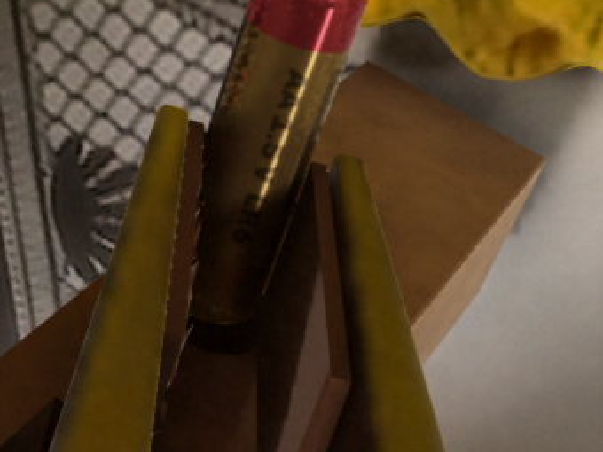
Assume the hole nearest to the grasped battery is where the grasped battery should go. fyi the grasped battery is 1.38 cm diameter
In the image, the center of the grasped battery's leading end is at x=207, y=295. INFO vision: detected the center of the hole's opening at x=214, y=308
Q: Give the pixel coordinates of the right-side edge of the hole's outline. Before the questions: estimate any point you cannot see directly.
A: x=272, y=330
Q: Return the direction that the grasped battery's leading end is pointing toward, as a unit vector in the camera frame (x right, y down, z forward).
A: [-0.26, 0.88, 0.40]
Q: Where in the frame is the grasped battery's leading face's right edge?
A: x=255, y=312
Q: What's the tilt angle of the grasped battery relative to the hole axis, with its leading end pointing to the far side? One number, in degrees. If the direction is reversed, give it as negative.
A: -9
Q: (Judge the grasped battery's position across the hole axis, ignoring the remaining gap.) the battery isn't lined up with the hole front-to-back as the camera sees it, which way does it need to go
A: back, away from the camera
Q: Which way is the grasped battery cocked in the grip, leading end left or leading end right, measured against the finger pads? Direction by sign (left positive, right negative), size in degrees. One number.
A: 0
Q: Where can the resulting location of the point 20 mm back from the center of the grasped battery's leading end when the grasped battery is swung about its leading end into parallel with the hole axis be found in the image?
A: x=246, y=182
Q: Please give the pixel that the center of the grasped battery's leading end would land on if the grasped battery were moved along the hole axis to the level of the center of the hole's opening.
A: x=199, y=317
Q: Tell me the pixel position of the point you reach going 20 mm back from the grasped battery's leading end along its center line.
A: x=250, y=170
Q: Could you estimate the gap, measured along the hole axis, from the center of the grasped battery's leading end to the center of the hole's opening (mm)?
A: 4.4
